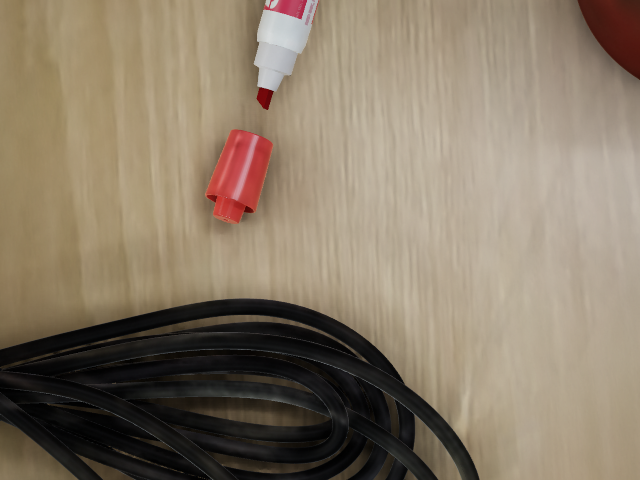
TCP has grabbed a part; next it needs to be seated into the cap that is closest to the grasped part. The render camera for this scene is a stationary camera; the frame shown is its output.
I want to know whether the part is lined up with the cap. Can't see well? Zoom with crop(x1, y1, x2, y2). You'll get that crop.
crop(180, 0, 360, 180)
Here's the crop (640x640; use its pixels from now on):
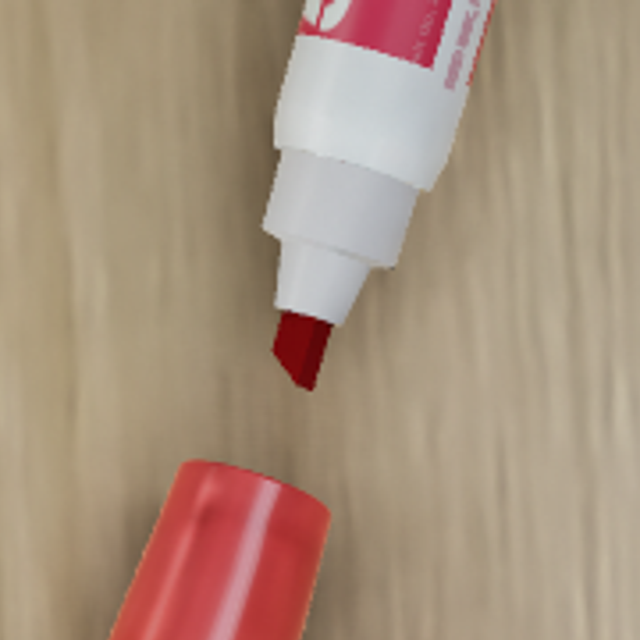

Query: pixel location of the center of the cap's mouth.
(257, 489)

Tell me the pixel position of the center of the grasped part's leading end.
(294, 386)

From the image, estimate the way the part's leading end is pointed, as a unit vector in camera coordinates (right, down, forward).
[-0.28, 0.96, 0.04]

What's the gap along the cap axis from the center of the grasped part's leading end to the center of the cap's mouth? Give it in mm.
8.8 mm

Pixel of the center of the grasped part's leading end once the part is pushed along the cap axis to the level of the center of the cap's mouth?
(265, 475)

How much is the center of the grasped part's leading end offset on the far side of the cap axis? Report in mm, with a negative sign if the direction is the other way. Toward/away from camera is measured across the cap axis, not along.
-8.0

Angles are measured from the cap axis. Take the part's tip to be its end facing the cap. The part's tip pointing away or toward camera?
away

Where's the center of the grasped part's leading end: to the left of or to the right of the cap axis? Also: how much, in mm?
right, 0.3 mm
